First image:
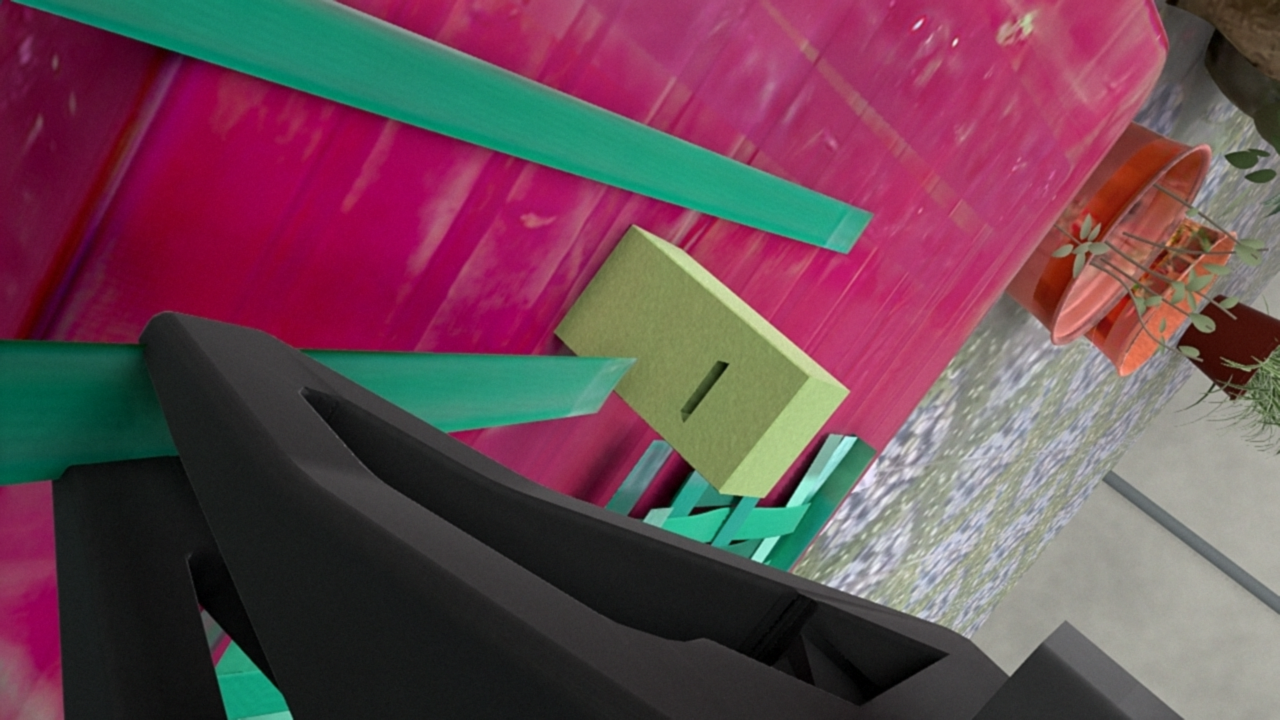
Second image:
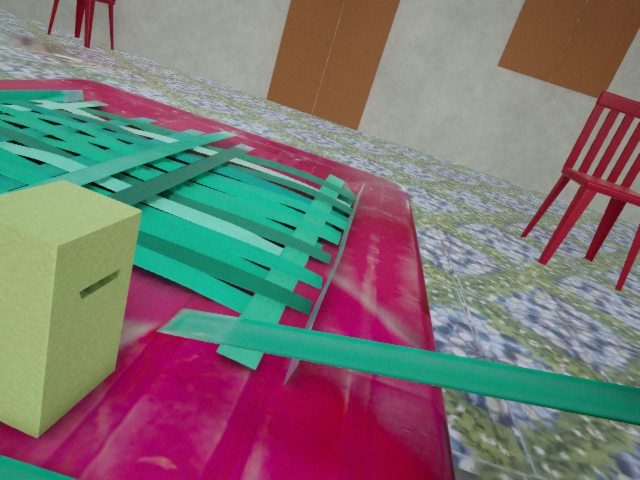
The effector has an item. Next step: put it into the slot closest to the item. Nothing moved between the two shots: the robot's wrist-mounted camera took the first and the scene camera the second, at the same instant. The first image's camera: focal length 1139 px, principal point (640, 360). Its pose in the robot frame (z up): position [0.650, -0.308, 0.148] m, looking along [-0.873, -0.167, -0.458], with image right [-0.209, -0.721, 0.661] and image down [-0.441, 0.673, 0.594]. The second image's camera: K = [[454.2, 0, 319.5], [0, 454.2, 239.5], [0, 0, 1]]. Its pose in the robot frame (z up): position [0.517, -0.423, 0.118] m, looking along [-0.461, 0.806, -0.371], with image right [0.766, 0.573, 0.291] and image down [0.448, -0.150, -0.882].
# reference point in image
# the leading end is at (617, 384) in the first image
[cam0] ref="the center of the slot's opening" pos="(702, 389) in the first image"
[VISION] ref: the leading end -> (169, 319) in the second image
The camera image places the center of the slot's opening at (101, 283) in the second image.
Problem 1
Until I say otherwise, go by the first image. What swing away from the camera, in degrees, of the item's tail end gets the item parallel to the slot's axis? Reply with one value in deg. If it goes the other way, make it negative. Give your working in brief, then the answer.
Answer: If it were straight, the item would be seen about 30° from end-on
It's seen about 17° from end-on
Its tail end leans 30 - 17 = 13° toward the camera, so its leading end points away from the camera
Answer: 13
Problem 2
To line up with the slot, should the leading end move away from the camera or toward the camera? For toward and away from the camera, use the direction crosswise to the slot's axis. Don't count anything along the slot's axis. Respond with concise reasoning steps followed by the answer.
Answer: The first image: leading end at (617, 384), slot at (702, 389)
The second image: leading end at (169, 319), slot at (101, 283)
Let g be the gap along the axis, d the offset away from the first image's camera, and s the offset downward in the first image
s ≈ 3.9 mm
In the first image it looks 18.3 mm out along the axis: 0.44 g + 0.9 d - 0.02 s = 18.3
In the second image it looks 21.6 mm out along the axis: 0.88 g + 0.41 d + 0.22 s = 21.6
Solving: g = 18.2 mm, d = 11.5 mm
Answer: toward
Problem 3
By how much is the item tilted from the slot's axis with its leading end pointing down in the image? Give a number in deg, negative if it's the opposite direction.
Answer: -5
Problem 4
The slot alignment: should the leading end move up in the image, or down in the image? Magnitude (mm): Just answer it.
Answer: 3.9 mm up
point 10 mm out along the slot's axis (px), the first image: (683, 384)
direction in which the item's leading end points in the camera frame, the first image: [0.28, 0.01, 0.96]
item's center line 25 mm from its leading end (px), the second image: (246, 334)
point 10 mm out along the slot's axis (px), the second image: (132, 296)
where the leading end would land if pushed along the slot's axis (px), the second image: (116, 297)
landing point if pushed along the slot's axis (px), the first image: (655, 394)
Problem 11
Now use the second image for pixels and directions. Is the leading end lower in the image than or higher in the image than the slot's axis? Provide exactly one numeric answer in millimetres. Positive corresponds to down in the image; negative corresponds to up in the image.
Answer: 2.0
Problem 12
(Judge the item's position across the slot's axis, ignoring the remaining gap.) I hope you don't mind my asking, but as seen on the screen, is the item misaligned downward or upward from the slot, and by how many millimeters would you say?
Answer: Downward, 2.0 mm
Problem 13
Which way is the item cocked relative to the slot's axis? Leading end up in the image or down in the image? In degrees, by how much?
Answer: 11° down
